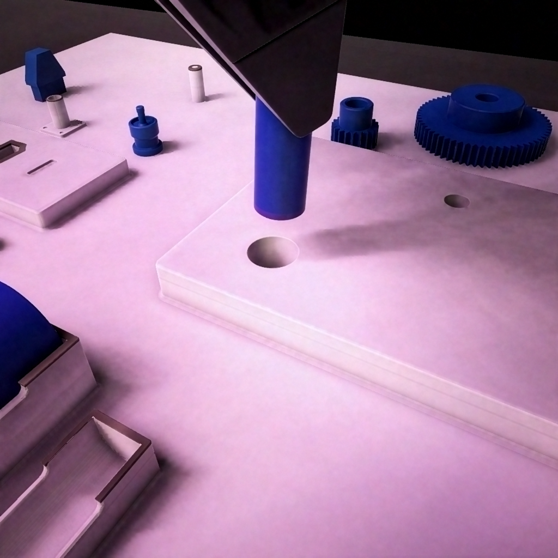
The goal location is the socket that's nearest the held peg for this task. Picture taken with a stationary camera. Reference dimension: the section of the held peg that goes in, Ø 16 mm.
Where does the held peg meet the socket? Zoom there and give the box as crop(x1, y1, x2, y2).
crop(160, 40, 390, 270)
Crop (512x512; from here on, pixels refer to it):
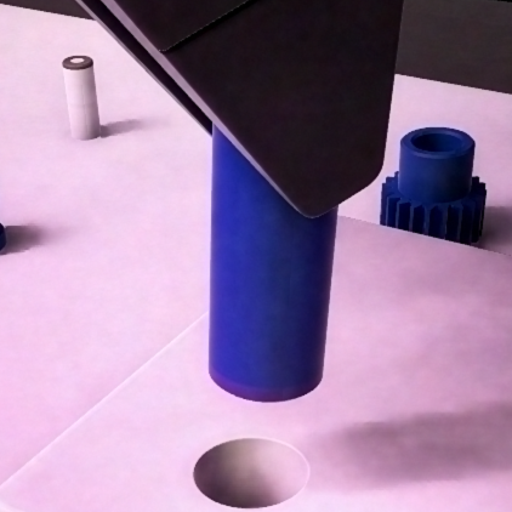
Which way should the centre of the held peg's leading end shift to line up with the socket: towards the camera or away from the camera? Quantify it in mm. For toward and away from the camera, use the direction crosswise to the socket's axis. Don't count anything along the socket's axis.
Towards, 1.4 mm
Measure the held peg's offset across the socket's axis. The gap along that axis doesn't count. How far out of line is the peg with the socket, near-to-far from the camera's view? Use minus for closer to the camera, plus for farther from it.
+1.4 mm
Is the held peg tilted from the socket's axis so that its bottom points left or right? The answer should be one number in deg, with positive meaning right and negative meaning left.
-4
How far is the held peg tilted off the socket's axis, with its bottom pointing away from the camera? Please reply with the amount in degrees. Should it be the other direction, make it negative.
-1
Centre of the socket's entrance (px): (251, 471)
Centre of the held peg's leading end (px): (265, 372)
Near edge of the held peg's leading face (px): (266, 404)
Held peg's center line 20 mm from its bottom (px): (273, 239)
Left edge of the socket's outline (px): (193, 472)
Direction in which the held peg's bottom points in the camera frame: [-0.05, 0.77, 0.64]
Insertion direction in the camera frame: [0.02, 0.76, 0.65]
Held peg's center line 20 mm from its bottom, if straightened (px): (262, 240)
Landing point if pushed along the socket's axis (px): (267, 464)
